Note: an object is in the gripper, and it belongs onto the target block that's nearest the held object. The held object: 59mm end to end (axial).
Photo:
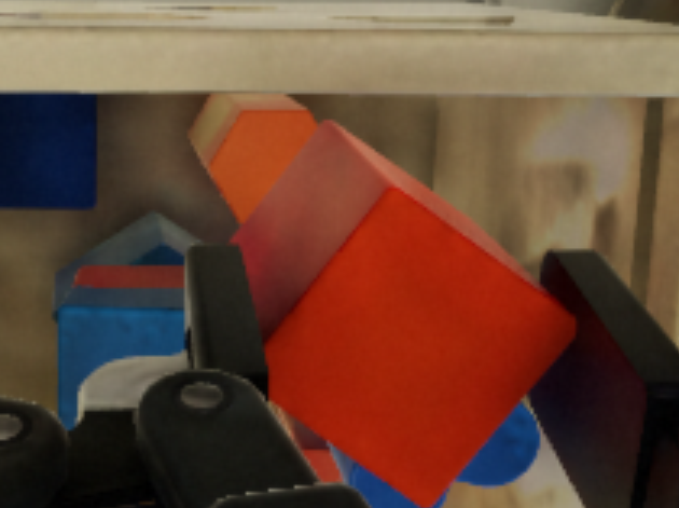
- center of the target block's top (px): (274, 167)
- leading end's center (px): (341, 239)
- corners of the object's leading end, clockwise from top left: (326, 112), (471, 219), (356, 362), (213, 259)
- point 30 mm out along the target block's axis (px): (298, 192)
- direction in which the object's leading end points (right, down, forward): [0.03, -0.19, 0.98]

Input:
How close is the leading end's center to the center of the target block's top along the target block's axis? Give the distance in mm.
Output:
Unclear when looking along the axis: roughly 62 to 91 mm. A side view would help.
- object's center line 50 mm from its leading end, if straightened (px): (422, 324)
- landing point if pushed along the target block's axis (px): (279, 173)

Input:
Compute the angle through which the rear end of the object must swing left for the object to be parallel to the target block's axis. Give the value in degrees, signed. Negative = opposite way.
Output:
-2.7

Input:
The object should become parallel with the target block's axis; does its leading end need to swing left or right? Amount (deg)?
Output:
left, 2.7 deg

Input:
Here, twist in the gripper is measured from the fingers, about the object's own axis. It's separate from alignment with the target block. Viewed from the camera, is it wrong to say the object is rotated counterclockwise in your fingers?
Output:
Yes

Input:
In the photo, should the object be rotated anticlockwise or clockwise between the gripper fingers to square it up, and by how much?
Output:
It should be rotated 35.4° anticlockwise between the fingers.
